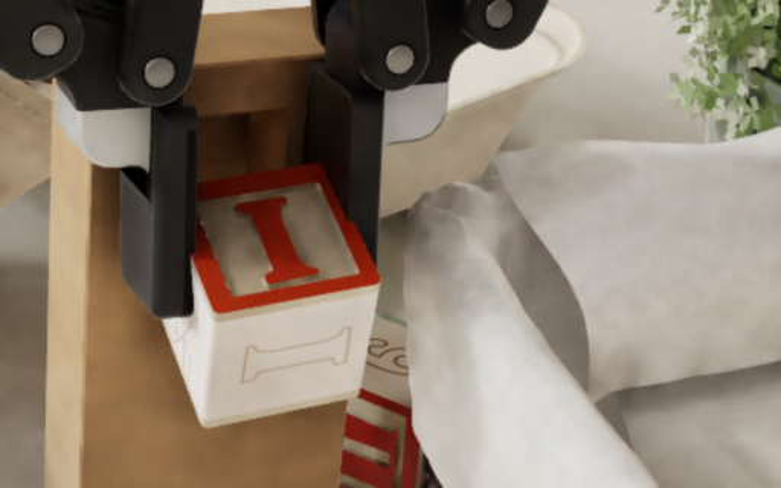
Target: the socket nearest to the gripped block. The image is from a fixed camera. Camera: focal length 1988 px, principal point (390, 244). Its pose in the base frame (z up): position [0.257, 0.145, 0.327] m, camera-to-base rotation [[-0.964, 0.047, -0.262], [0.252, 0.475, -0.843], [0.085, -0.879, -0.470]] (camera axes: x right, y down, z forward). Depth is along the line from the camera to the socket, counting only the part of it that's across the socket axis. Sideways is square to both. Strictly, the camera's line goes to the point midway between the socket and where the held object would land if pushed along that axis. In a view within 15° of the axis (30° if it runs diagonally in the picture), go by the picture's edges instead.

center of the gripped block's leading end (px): (239, 234)
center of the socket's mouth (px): (205, 194)
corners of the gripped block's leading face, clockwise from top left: (164, 188), (325, 161), (308, 276), (156, 304)
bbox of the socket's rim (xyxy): [122, 107, 289, 280]
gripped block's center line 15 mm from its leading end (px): (265, 295)
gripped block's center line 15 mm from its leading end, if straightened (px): (270, 273)
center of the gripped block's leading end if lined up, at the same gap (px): (218, 210)
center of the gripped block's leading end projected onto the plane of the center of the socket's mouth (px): (226, 217)

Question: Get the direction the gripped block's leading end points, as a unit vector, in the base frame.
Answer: [0.14, -0.94, 0.31]

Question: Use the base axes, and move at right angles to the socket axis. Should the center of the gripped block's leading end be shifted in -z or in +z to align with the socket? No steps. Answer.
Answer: +z

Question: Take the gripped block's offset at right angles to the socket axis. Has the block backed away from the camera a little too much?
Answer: Yes

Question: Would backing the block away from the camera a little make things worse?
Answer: Yes

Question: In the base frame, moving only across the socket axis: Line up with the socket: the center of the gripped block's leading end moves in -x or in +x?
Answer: +x

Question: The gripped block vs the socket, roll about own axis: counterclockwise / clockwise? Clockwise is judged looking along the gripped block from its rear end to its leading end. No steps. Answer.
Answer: counterclockwise

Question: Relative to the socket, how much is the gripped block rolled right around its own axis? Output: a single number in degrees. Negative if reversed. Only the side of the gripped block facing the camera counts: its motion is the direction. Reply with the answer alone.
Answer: -6

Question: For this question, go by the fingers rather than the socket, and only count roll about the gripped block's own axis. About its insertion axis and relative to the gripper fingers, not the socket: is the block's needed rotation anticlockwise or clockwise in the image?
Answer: clockwise

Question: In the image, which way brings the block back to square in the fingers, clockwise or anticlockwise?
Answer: clockwise

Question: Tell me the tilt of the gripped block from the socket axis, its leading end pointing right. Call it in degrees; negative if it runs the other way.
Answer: +12

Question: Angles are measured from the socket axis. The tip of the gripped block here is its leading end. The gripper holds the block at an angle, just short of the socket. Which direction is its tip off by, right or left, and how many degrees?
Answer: Right, 12 degrees

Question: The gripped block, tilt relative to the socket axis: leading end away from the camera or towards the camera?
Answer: towards
